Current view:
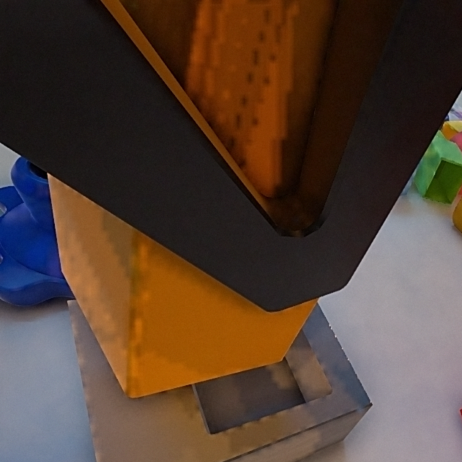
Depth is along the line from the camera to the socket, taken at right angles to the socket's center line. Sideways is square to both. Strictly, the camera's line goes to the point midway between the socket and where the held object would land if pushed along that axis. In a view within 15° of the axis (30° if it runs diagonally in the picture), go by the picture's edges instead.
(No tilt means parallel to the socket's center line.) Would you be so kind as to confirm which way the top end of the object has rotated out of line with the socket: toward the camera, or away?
Away
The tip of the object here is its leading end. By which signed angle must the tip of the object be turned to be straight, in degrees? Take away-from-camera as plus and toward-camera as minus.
+4°
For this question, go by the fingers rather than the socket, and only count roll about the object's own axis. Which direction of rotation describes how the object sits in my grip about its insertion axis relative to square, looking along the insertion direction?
Counterclockwise
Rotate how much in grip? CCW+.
-10°
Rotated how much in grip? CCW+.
+10°
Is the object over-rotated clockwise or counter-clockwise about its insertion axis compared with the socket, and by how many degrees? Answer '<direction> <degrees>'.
counter-clockwise 10
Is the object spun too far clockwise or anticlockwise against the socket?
anticlockwise
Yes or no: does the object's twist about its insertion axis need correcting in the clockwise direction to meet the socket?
Yes
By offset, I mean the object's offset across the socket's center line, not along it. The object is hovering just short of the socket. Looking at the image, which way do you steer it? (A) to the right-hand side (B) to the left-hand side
A
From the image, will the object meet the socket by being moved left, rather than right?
No
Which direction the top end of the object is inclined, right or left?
It is inclined to the right.
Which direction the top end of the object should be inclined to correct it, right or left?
It should be inclined to the left.
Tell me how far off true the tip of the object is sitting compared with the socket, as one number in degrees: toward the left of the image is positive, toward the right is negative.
17°
